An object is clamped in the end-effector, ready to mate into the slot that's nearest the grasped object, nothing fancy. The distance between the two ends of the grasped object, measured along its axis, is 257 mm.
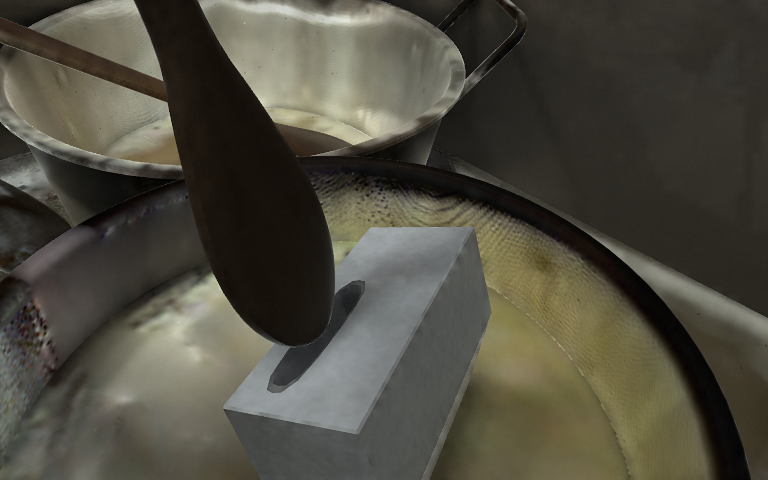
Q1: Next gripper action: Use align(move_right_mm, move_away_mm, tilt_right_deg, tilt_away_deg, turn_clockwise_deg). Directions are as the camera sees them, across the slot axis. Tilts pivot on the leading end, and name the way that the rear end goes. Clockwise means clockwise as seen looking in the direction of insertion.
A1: align(1.2, 1.0, 3, -4, 0)
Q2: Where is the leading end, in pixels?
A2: (317, 333)
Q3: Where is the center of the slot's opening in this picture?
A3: (321, 330)
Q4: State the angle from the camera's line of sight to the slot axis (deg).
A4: 56°
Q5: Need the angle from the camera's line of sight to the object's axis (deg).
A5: 60°
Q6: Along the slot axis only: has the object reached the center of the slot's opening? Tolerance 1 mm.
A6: yes
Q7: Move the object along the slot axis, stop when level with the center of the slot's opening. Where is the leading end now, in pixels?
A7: (317, 334)
